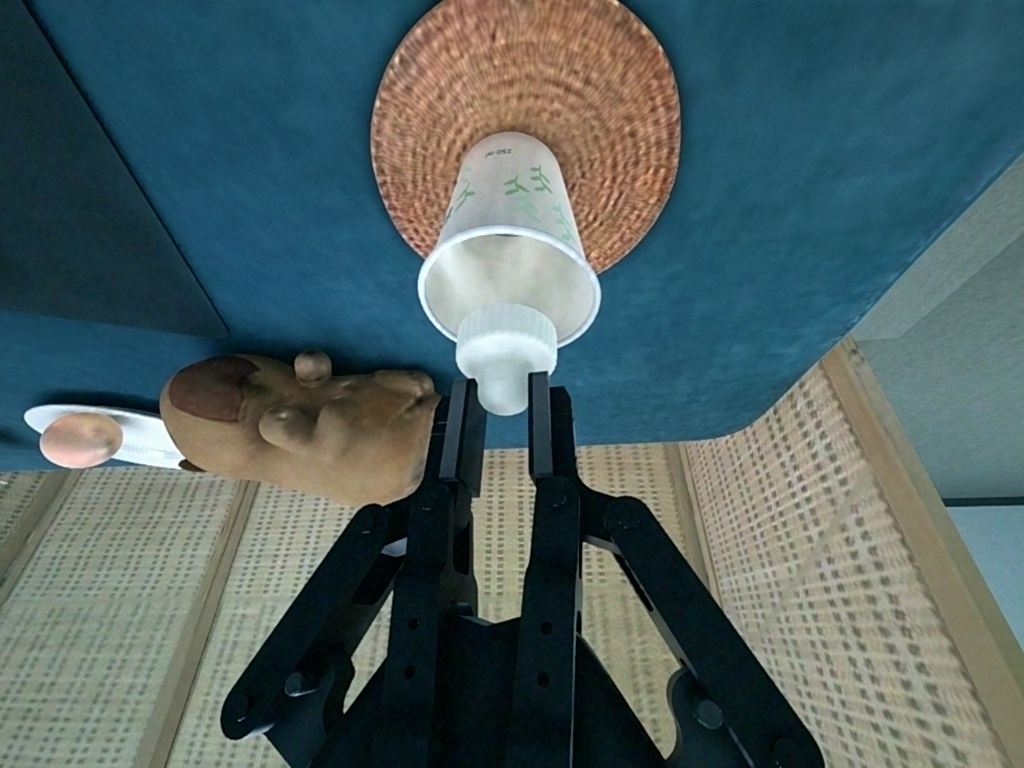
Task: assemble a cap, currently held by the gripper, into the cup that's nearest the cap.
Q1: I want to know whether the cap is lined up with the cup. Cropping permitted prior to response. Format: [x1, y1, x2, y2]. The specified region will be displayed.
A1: [400, 130, 680, 410]
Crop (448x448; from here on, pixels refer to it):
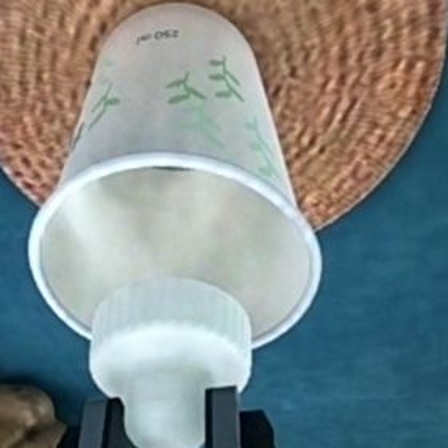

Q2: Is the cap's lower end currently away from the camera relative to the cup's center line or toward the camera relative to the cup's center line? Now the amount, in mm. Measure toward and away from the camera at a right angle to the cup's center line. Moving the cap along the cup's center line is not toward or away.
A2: away, 2.8 mm

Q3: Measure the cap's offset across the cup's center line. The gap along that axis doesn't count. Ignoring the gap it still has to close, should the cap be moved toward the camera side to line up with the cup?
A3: Yes

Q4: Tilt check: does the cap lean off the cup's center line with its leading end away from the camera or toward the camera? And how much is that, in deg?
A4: away, 0.6°
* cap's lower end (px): (171, 331)
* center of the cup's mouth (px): (178, 279)
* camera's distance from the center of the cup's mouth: 15.8 cm
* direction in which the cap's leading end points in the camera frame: [0.03, -0.85, 0.52]
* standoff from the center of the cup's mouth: 14.4 mm
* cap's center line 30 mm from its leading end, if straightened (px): (169, 438)
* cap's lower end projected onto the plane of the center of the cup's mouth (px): (172, 287)
